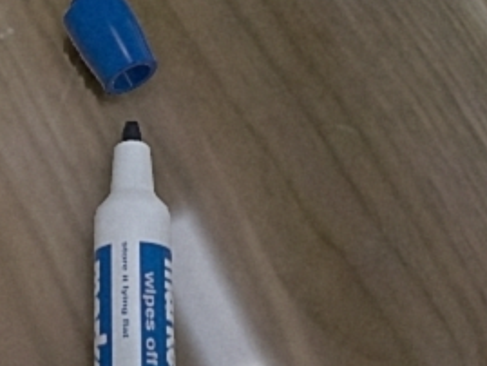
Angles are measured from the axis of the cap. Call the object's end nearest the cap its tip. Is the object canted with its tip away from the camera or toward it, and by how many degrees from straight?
Tip away from the camera, 11°
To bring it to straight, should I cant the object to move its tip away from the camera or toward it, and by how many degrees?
Tip toward the camera, 11°
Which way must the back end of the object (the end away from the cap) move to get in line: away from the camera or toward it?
Away from the camera
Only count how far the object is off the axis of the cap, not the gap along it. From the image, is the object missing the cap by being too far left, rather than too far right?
Yes
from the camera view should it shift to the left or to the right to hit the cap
to the right
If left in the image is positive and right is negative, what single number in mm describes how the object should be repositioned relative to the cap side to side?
-6 mm
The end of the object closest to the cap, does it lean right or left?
It leans right.
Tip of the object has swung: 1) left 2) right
2
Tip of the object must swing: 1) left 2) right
1
